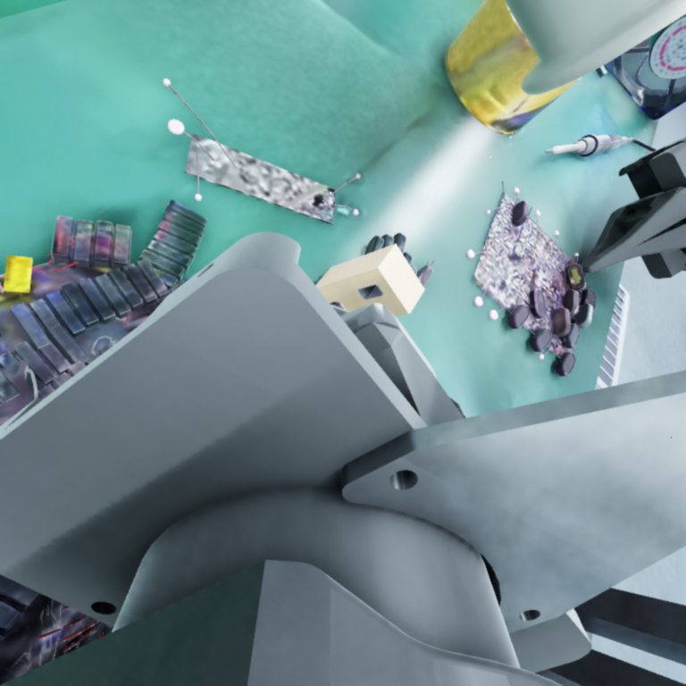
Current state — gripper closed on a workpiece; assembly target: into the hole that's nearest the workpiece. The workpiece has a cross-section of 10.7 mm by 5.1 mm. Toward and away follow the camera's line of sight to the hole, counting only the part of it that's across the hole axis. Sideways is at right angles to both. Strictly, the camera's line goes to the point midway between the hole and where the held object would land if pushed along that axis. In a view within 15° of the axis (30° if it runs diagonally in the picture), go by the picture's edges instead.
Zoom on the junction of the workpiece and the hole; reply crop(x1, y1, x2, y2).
crop(310, 230, 420, 340)
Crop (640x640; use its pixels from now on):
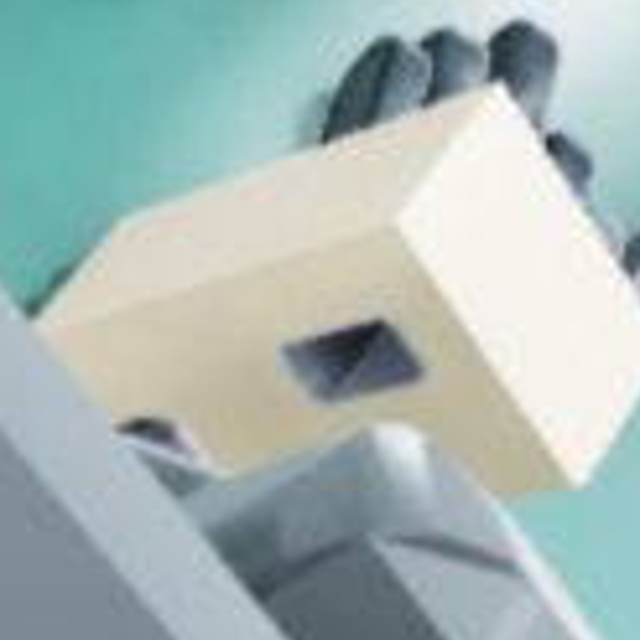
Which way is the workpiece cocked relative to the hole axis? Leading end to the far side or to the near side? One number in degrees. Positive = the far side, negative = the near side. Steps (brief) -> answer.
Leading end at (169, 436)
10 mm back along its center line: (85, 538)
If it were straight, that would be at (93, 534)
The difference has a component of 8.6 px to the far side
At about 7.93 px/mm, that's 8.6 / 7.93 = 1.1 mm
Its tail end leans asin(1.1 / 10) = 6° that way, so its leading end points to the near side
Final answer: -6
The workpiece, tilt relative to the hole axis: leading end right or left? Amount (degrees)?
2 deg right
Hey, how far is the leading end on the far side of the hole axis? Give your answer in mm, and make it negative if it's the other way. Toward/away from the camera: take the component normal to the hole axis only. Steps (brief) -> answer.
Leading end at (169, 436), hole at (351, 362)
Gap along the axis ≈ 17.6 mm
Pushed straight in, it lands at (292, 279)
Its miss has a component of 30.1 px to the near side
Scale that way ≈ 8.8 px/mm
Offset = 30.1 / 8.8 = 3.4 mm
Final answer: -3.4
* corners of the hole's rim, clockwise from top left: (277, 347), (386, 317), (429, 378), (319, 404)
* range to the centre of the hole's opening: 17.0 cm
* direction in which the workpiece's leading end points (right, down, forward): [0.56, -0.72, 0.42]
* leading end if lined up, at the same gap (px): (235, 521)
